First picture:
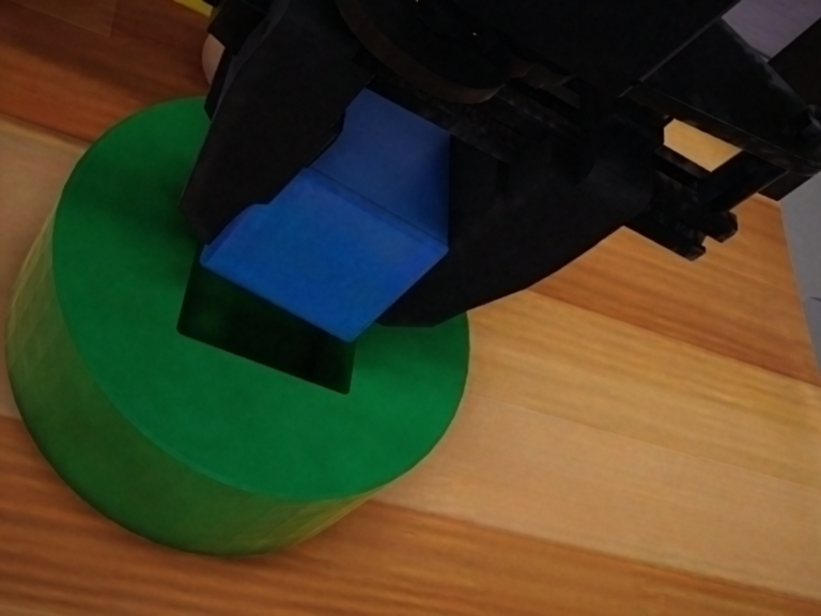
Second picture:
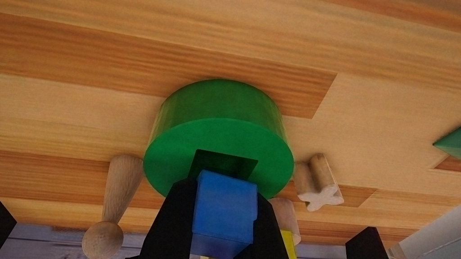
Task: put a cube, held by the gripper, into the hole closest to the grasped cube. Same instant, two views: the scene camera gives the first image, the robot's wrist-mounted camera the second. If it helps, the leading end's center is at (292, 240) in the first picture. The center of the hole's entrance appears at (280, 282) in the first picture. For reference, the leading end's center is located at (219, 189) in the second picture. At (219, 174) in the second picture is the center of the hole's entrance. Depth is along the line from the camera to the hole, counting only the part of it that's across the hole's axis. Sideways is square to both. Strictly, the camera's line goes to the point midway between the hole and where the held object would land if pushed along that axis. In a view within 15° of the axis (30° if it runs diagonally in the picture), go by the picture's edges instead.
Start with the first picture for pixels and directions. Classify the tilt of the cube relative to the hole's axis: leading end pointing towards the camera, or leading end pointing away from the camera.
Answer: towards

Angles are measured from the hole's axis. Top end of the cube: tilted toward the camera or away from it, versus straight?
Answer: Away

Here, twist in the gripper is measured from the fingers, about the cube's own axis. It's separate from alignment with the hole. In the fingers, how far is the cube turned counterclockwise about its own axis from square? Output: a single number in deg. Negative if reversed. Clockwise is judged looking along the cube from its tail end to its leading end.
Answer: -6

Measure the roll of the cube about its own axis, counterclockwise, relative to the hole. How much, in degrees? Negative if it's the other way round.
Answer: -6

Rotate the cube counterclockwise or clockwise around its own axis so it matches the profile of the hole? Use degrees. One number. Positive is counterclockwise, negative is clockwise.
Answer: 6

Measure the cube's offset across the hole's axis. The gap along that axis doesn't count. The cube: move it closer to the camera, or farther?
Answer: Closer

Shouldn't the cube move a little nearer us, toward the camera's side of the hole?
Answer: Yes

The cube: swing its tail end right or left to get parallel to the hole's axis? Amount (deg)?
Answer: 1° left

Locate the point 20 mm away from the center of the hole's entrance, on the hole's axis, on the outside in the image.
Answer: (333, 224)

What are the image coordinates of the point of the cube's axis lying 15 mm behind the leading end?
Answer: (338, 190)

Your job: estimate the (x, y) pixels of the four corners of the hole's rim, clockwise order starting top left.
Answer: (215, 172), (371, 239), (348, 396), (175, 332)

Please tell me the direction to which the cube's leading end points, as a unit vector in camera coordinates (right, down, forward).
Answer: [-0.56, 0.50, 0.66]

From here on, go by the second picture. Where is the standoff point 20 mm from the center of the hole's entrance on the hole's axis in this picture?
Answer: (219, 210)

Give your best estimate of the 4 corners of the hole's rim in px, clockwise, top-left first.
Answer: (196, 148), (259, 160), (237, 195), (184, 187)

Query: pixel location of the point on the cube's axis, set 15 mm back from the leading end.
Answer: (216, 218)

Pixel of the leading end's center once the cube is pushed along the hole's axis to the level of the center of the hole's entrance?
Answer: (219, 180)

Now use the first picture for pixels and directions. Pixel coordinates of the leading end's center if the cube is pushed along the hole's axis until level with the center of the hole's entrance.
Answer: (277, 258)
